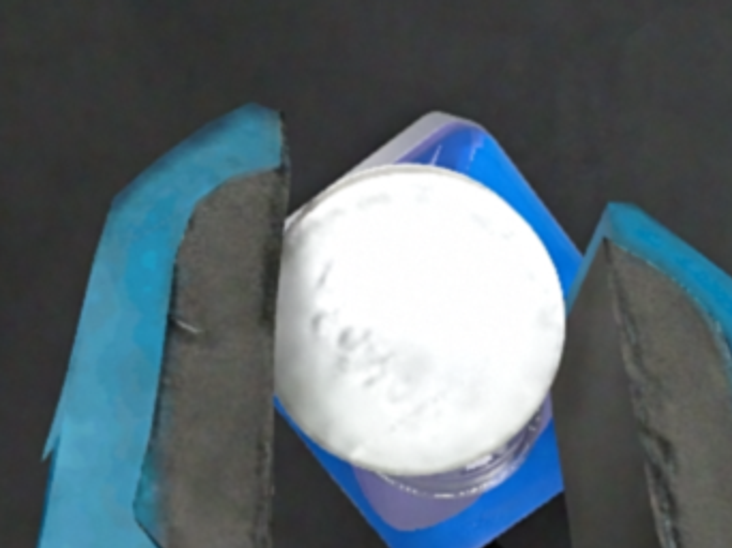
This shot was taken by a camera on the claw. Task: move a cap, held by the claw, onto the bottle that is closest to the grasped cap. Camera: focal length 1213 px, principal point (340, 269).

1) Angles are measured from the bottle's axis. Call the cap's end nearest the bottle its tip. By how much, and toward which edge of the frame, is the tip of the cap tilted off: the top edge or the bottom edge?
2° toward the bottom edge

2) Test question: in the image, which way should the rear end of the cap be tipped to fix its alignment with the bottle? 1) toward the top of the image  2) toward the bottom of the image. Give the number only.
2

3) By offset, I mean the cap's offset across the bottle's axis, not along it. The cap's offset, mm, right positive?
-6.0 mm

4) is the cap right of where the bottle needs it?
no

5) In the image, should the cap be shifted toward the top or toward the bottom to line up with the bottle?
Toward the bottom

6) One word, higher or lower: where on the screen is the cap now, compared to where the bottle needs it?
higher

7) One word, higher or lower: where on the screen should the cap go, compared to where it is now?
lower
